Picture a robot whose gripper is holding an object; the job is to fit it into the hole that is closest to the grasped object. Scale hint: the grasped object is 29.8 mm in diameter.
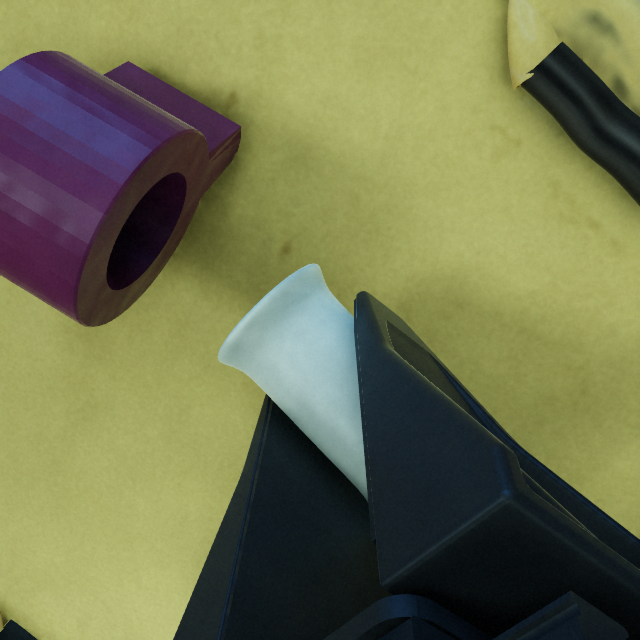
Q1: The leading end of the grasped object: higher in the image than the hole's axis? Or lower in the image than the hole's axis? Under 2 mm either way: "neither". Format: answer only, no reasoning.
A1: neither
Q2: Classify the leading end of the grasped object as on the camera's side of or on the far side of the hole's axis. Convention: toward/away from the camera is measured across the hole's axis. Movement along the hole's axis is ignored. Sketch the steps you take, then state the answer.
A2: Leading end at (266, 310), hole at (148, 232)
Gap along the axis ≈ 33.0 mm
Pushed straight in, it lands at (139, 234)
Its miss has a component of 6.7 px towards the camera
Scale that way ≈ 1.53 px/mm
Offset = 6.7 / 1.53 = 4.4 mm
Final answer: Camera's side
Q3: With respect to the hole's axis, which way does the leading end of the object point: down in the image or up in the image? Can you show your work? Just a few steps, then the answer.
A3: Leading end at (266, 310)
20 mm back along its center line: (330, 376)
If it were straight, that would be at (345, 357)
The difference has a component of 23.6 px down in the image
At about 4.65 px/mm, that's 23.6 / 4.65 = 5.1 mm
Its tail end leans asin(5.1 / 20) = 15° that way, so its leading end points up in the image
Final answer: Up
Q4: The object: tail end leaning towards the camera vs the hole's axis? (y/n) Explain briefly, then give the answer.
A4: If it were straight, the object would be seen about 82° from end-on
It's seen about 80° from end-on
Its tail end leans 82 - 80 = 2° towards the camera, so its leading end points away from the camera
Final answer: Yes
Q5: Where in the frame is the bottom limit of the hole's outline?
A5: (113, 290)
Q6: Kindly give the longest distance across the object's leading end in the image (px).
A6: 138 px
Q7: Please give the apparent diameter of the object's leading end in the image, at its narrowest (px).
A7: 24 px
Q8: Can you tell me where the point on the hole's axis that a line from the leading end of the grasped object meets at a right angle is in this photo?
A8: (272, 306)
